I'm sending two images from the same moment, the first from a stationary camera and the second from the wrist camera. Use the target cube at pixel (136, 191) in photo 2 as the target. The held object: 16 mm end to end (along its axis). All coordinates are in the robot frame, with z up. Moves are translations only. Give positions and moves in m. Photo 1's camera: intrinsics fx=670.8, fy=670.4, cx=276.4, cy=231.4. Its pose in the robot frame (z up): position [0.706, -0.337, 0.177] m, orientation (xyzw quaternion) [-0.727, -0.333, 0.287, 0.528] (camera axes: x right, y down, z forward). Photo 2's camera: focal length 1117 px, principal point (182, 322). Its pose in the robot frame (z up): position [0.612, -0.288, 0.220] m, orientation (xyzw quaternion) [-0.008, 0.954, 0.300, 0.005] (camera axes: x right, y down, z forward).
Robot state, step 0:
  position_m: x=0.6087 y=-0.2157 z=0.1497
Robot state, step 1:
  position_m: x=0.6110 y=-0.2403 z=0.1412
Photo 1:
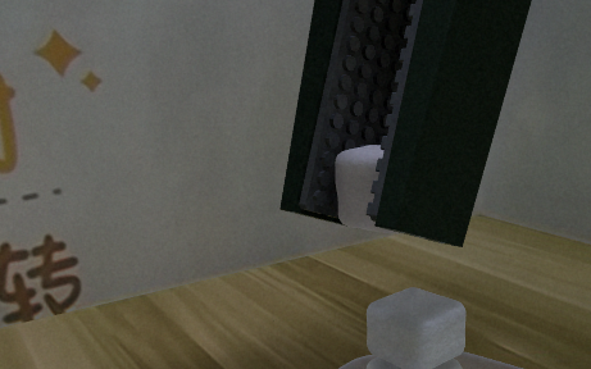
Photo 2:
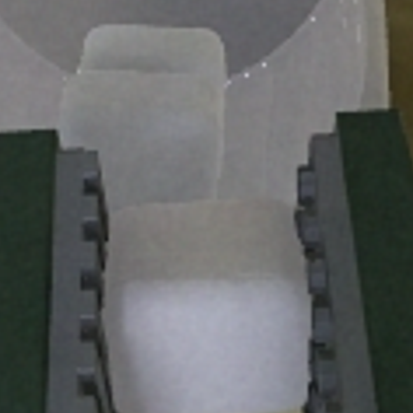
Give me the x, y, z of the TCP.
x=0.6110 y=-0.2403 z=0.1412
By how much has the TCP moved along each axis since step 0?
x=0.0023 y=-0.0246 z=-0.0085
